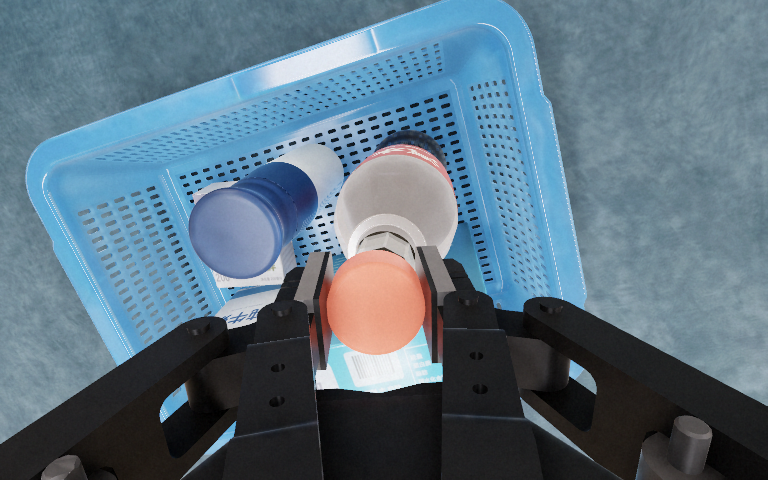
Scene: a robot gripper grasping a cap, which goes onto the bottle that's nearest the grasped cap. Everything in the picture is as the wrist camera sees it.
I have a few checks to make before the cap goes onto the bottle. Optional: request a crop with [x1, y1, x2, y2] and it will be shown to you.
[300, 210, 450, 360]
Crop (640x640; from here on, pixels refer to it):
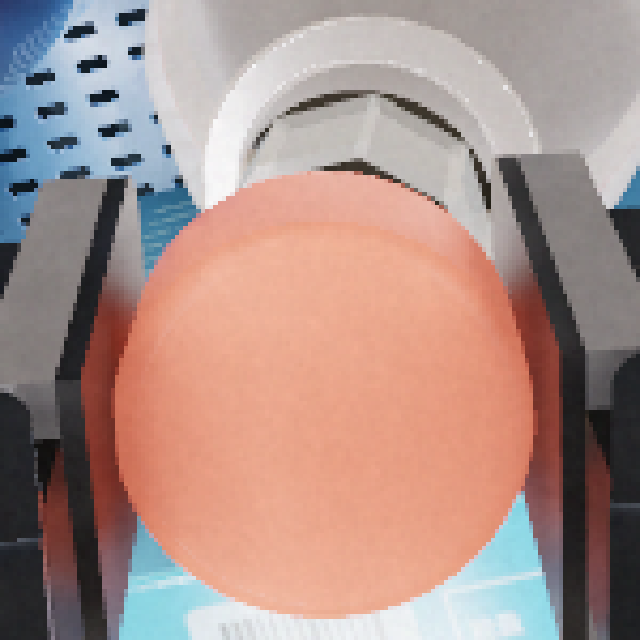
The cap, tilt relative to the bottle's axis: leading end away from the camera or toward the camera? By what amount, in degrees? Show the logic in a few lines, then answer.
Leading end at [325, 348]
10 mm back along its center line: [324, 397]
If it were straight, that would be at [309, 409]
The difference has a component of 14.5 px toward the camera
At about 12.35 px/mm, that's 14.5 / 12.35 = 1.2 mm
Its rear end leans asin(1.2 / 10) = 7° that way, so its leading end points away from the camera
Answer: Away, 7°
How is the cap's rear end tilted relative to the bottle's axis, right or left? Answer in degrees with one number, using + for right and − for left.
5
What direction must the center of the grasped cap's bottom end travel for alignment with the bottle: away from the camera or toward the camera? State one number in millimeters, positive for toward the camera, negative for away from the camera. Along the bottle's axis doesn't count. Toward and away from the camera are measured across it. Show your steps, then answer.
Leading end at [325, 348], bottle at [346, 276]
Gap along the axis ≈ 14.4 mm
Pushed straight on, it lands at [344, 273]
Its miss has a component of 2.0 px toward the camera
Scale that way ≈ 10.85 px/mm
Offset = 2.0 / 10.85 = 0.2 mm
Answer: -0.2
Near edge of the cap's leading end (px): [369, 170]
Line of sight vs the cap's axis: 20°
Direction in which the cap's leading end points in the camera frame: [-0.01, -0.24, 0.97]
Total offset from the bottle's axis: 0.3 mm
